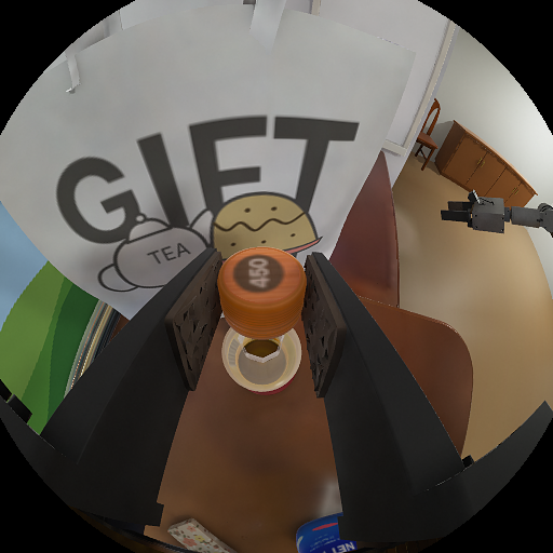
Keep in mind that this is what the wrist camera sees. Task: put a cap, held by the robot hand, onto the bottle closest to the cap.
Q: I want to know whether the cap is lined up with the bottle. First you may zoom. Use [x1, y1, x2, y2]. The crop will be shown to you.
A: [170, 250, 320, 400]
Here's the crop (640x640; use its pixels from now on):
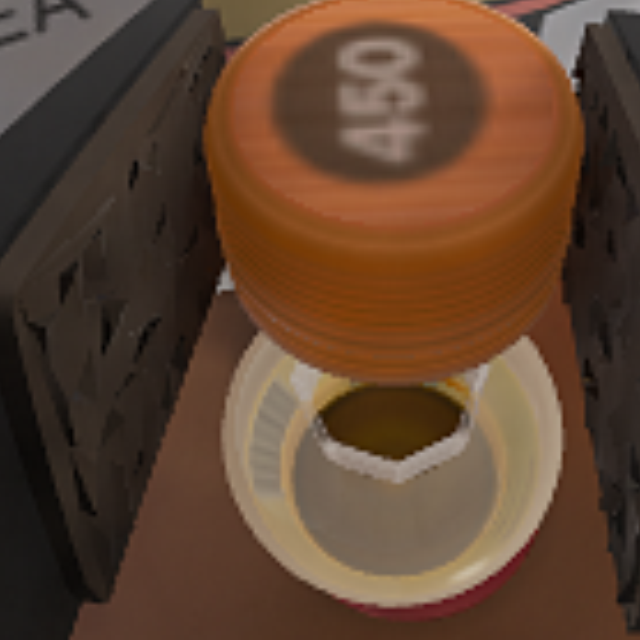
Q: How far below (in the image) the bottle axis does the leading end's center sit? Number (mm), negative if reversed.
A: -5
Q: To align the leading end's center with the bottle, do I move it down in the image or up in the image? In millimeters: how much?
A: down, 5 mm
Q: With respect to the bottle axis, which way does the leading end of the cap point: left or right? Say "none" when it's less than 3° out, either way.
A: none
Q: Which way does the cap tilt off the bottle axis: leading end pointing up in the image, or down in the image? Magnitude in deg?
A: down, 16°
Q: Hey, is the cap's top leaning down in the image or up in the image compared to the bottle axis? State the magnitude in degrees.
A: up, 16°
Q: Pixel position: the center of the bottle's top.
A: [390, 374]
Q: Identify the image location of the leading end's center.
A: [394, 237]
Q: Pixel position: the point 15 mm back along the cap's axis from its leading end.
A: [393, 129]
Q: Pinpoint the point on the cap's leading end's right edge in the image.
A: [561, 239]
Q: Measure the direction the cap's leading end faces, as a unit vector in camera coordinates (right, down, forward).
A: [-0.05, 0.69, 0.72]
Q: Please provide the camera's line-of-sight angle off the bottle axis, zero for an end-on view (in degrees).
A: 12°
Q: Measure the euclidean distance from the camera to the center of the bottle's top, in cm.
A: 12.3 cm
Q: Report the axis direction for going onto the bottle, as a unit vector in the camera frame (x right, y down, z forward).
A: [-0.06, 0.47, 0.88]
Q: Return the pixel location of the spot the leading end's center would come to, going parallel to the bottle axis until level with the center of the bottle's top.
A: [395, 338]
